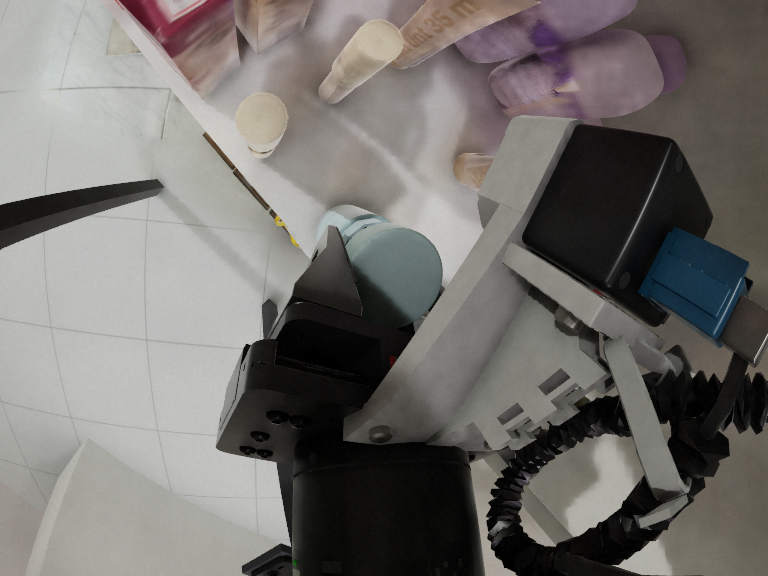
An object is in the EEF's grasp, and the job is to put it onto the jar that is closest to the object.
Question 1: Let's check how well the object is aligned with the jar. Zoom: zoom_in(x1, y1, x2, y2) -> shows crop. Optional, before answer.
zoom_in(300, 160, 460, 320)
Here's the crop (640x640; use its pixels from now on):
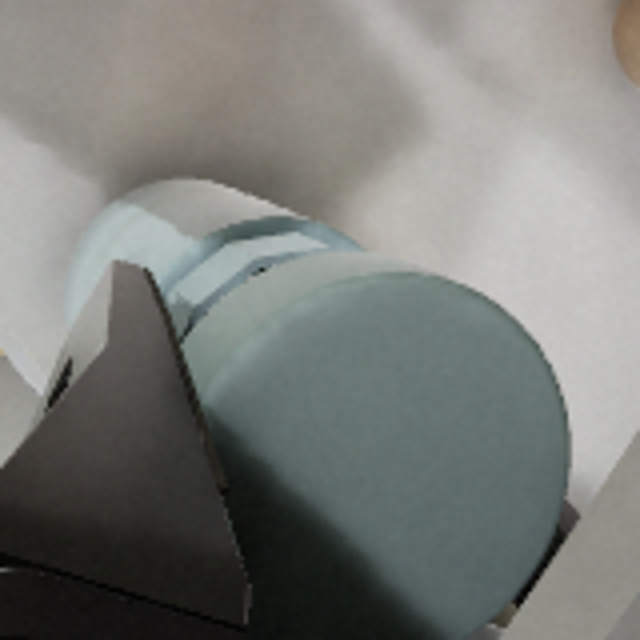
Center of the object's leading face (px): (334, 441)
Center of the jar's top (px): (306, 390)
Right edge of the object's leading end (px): (509, 423)
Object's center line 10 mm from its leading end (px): (367, 468)
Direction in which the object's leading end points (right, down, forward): [-0.33, -0.32, 0.89]
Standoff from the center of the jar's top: 23 mm
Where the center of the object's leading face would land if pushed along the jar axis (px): (271, 389)
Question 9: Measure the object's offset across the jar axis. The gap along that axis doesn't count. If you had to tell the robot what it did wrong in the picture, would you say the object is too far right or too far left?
I'd say it's too far left.
